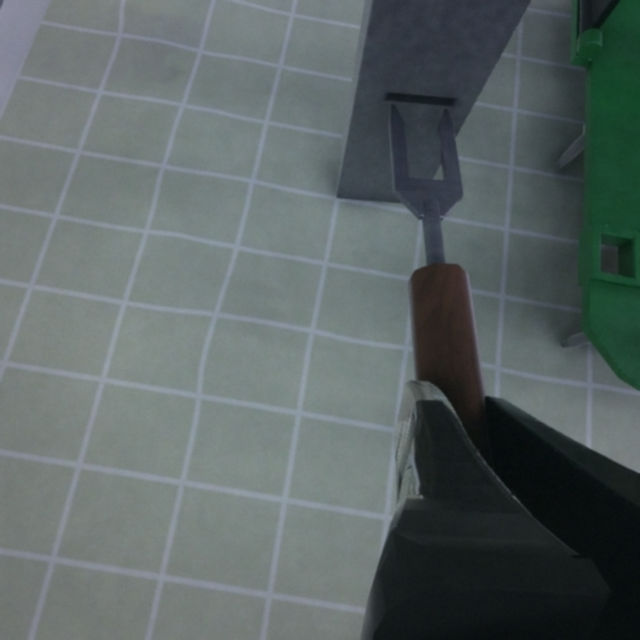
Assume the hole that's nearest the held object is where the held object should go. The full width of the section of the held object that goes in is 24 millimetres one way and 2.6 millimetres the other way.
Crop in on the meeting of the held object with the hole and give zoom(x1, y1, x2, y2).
zoom(290, 40, 590, 340)
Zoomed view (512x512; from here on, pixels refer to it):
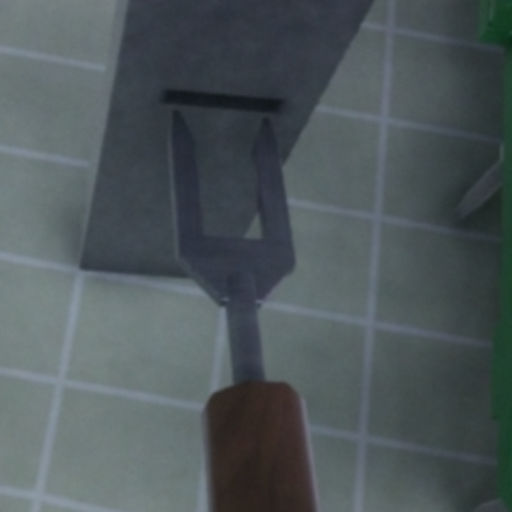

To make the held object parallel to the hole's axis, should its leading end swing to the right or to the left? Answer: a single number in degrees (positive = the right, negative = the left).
4

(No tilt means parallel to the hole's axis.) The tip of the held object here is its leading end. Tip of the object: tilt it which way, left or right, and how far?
4° to the right

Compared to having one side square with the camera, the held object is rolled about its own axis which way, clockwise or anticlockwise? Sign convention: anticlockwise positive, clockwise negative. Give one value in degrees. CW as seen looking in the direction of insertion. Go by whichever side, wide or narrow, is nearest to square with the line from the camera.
-21

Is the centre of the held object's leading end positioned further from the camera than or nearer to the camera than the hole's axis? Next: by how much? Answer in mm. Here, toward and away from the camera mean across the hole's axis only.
Further, 1.8 mm

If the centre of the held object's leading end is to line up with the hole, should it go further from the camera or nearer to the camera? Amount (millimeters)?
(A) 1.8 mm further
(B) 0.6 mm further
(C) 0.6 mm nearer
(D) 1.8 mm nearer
D

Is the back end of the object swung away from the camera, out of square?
No

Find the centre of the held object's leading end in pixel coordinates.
[220, 117]

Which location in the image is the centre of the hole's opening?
[222, 101]

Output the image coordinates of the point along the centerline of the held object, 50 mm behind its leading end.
[240, 300]

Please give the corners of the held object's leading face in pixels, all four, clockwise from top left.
[172, 108], [271, 116], [267, 126], [169, 118]

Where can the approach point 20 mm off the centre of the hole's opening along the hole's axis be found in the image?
[222, 180]

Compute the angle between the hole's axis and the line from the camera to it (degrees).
49 degrees

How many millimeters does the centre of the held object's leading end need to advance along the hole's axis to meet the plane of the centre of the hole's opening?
2.7 mm

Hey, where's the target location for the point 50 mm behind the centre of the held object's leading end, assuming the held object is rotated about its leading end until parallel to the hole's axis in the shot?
[220, 323]

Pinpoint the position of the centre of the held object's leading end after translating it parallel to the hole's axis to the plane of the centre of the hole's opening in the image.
[220, 107]

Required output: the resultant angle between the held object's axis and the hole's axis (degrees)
10 degrees
